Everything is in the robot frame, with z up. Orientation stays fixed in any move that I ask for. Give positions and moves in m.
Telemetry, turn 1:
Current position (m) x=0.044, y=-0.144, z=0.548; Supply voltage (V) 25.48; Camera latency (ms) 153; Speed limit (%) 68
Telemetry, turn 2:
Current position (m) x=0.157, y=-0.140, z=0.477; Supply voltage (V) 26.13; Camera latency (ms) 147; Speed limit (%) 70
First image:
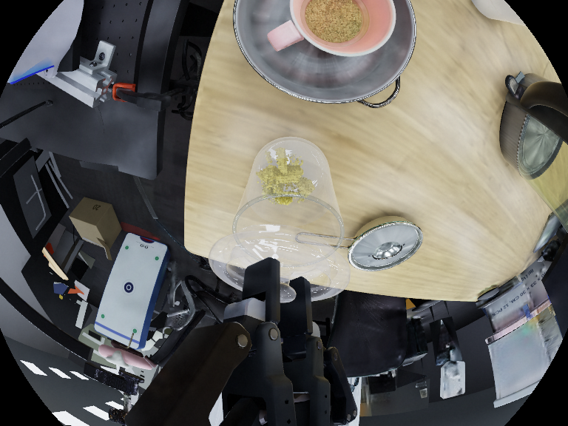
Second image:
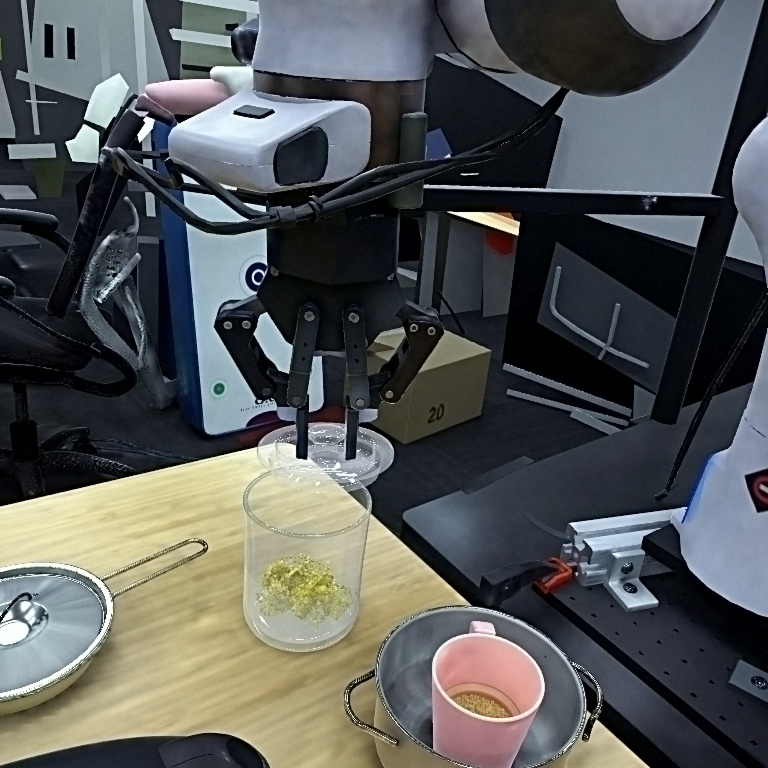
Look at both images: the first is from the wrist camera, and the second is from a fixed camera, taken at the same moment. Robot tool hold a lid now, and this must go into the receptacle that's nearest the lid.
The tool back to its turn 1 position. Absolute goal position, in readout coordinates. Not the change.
x=0.044, y=-0.144, z=0.548
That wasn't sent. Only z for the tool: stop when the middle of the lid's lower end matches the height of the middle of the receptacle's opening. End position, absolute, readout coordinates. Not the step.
x=0.157, y=-0.140, z=0.454
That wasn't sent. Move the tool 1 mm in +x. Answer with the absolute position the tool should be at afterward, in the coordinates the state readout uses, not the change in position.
x=0.158, y=-0.140, z=0.477
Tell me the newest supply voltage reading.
26.13 V
